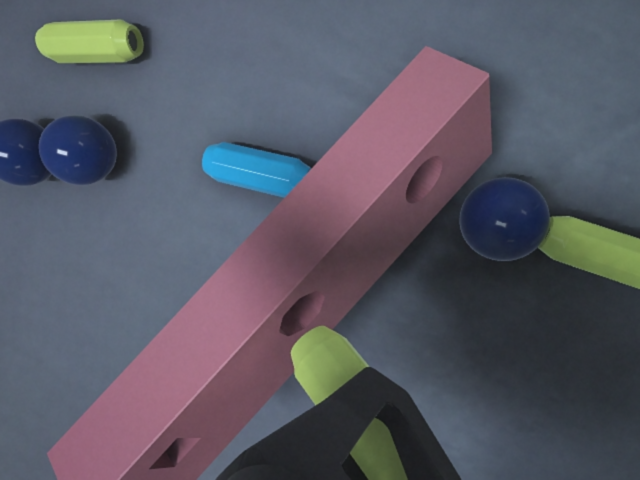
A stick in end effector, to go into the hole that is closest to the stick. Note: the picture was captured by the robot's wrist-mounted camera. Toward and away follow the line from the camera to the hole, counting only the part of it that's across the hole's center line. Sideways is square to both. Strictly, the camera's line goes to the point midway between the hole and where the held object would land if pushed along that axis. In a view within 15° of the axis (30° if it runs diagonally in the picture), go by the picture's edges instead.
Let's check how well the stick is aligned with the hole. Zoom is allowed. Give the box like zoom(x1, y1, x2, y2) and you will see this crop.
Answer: zoom(220, 230, 470, 480)
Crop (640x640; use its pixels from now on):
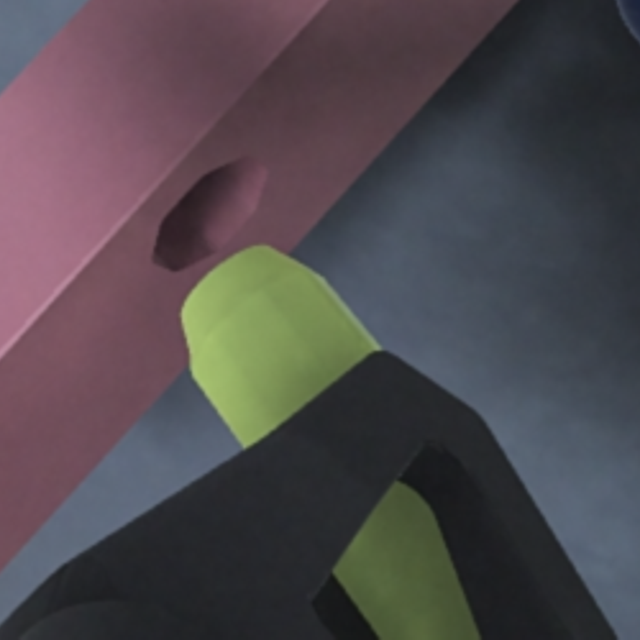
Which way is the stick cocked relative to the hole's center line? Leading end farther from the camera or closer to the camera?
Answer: closer
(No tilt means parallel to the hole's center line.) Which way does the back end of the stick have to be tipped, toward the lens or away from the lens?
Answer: Toward the lens
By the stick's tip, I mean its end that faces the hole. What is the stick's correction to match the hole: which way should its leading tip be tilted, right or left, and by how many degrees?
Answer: Left, 5 degrees
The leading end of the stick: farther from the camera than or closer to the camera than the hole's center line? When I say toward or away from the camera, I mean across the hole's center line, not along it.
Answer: closer
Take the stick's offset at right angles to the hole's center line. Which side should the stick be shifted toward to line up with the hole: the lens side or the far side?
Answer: the far side
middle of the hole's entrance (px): (211, 215)
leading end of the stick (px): (226, 283)
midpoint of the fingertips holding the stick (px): (368, 449)
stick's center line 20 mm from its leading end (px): (329, 416)
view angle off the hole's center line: 64 degrees
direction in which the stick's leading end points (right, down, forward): [-0.59, -0.64, 0.49]
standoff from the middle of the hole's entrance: 12.4 mm
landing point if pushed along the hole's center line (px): (164, 216)
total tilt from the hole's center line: 6 degrees
